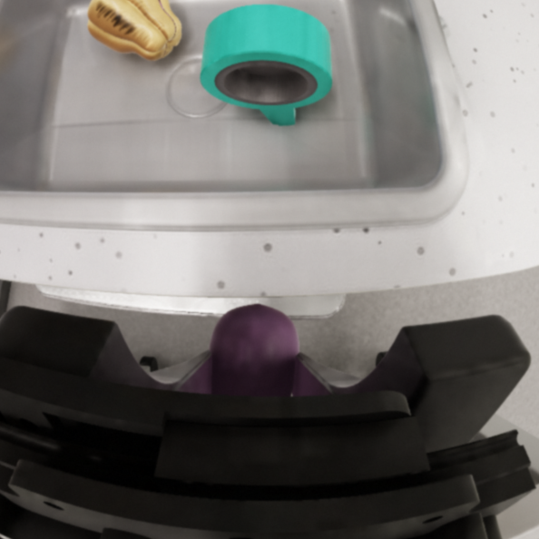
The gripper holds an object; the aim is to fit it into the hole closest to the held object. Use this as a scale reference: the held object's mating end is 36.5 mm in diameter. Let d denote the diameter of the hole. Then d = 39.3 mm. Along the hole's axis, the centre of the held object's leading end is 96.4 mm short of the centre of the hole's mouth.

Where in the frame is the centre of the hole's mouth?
(265, 85)
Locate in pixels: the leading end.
(258, 303)
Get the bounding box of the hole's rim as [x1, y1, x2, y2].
[223, 65, 308, 102]
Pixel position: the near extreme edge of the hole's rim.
(266, 65)
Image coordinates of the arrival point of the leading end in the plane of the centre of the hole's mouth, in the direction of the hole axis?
(269, 87)
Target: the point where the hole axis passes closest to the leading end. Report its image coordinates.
(253, 303)
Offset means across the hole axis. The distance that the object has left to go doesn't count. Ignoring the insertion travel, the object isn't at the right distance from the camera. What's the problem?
It's too far from the camera.
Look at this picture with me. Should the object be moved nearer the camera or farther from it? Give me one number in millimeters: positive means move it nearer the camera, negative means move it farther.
+2.0 mm
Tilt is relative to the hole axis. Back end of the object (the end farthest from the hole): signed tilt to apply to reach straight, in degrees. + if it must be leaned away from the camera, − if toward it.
1.6°
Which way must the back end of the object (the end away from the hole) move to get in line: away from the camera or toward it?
Away from the camera
